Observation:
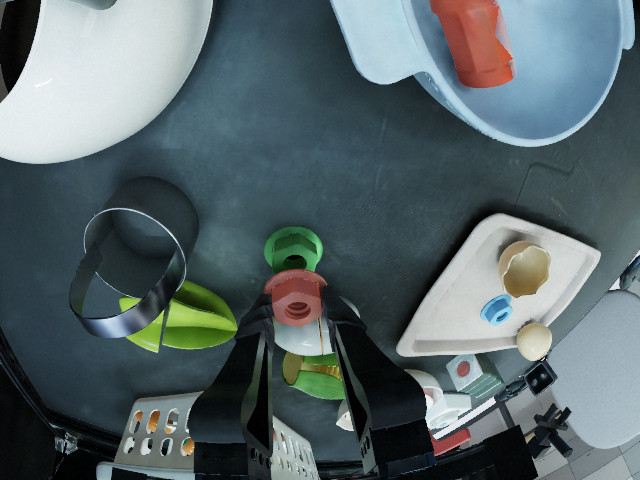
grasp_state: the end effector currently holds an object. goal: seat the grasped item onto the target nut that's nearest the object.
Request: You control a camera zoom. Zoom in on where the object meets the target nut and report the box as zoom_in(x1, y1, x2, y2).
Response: zoom_in(240, 210, 350, 320)
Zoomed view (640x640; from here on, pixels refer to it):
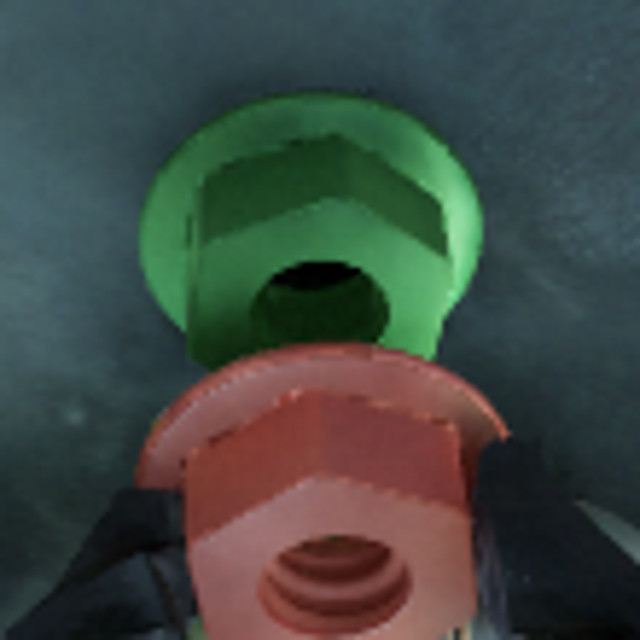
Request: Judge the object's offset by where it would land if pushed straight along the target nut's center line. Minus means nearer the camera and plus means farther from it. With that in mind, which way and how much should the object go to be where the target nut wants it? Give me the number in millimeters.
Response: -8 mm
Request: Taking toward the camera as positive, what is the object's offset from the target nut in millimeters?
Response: -8 mm
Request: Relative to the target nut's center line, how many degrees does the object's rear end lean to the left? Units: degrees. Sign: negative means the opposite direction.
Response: 0
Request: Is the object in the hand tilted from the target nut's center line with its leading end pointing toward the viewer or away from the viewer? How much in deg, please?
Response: away, 1 deg
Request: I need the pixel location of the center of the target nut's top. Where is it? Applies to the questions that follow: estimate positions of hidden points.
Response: (319,315)
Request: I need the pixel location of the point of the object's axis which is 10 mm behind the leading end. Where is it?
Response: (332,561)
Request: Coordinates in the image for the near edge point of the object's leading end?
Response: (309,336)
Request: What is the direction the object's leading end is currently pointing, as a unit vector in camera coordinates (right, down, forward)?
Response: [-0.13, -0.57, 0.81]
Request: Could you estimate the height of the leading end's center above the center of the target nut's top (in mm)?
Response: 14 mm
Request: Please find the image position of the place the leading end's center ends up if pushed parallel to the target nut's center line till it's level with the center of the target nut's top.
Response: (314,379)
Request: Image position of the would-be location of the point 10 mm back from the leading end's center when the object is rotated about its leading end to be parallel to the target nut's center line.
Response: (333,561)
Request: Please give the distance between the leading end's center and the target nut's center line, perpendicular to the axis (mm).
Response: 8 mm
